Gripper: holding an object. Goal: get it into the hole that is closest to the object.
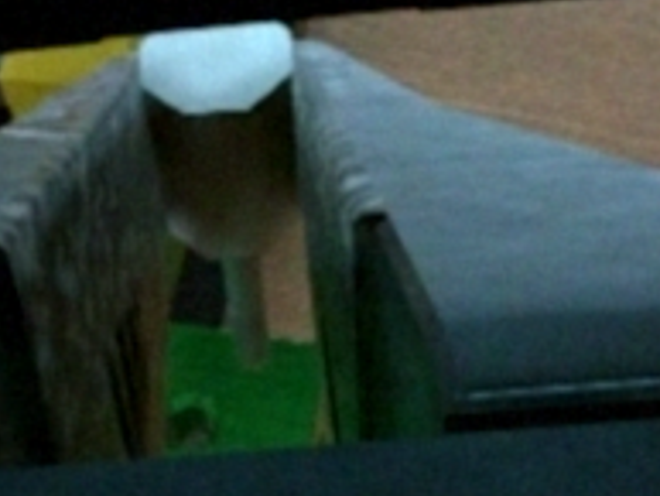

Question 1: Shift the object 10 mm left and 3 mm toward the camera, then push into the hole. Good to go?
No. Swing the object's back end 2° left and 6° toward the camera, pivoting on its lower end. Then make that move, and guide it straight in.
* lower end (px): [255, 366]
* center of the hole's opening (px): [189, 423]
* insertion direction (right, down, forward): [0.09, 0.54, 0.84]
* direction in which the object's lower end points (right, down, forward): [0.07, 0.63, 0.77]
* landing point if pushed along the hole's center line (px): [258, 380]
